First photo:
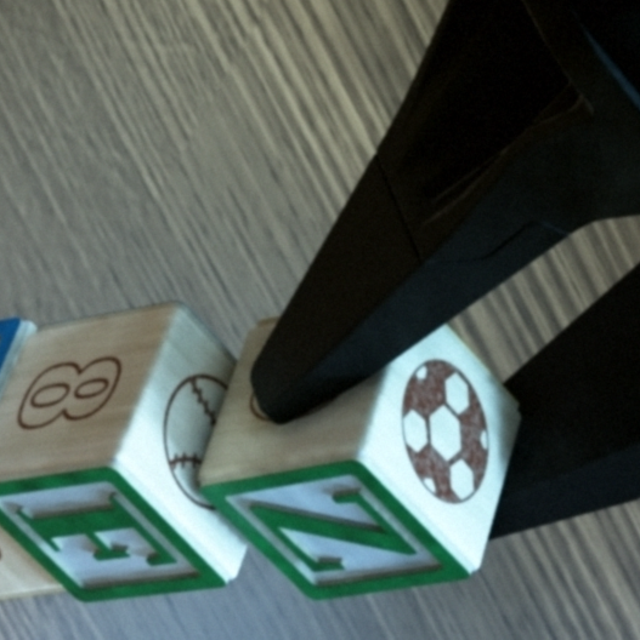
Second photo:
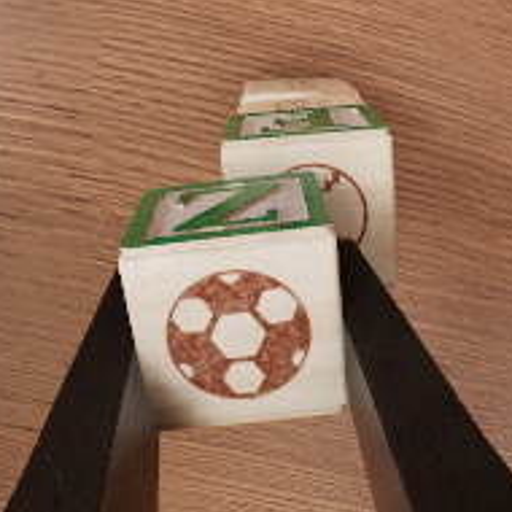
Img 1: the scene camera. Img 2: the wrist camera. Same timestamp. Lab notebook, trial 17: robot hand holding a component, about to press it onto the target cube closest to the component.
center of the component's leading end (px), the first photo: (280, 461)
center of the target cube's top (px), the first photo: (208, 441)
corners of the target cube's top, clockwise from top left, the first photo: (181, 295), (298, 421), (236, 588), (112, 464)
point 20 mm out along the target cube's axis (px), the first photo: (319, 423)
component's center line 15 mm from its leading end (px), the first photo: (362, 446)
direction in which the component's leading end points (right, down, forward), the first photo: [-0.75, 0.18, 0.63]
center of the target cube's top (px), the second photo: (313, 217)
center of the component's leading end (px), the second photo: (240, 259)
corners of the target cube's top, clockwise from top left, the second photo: (218, 141), (393, 127), (399, 288), (236, 303)
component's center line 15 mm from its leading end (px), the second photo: (239, 294)
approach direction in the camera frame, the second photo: [-0.02, -0.39, 0.92]
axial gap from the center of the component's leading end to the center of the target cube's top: 1 mm
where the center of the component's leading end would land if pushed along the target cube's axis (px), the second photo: (240, 257)
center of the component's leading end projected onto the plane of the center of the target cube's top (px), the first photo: (275, 462)
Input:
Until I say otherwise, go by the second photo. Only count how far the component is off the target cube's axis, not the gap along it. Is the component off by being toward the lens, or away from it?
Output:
Away from the lens, 6 mm.
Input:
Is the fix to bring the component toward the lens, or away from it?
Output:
Toward the lens, 6 mm.
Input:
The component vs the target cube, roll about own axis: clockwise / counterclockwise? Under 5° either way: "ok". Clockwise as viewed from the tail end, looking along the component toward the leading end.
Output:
ok
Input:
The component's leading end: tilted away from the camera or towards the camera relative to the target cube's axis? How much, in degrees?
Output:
1.1° towards
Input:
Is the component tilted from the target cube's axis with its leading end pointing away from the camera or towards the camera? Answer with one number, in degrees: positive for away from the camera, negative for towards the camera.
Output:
-1.1
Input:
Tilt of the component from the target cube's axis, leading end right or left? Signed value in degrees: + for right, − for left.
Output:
-0.3
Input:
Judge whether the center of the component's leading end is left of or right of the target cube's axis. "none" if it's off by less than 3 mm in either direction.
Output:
left
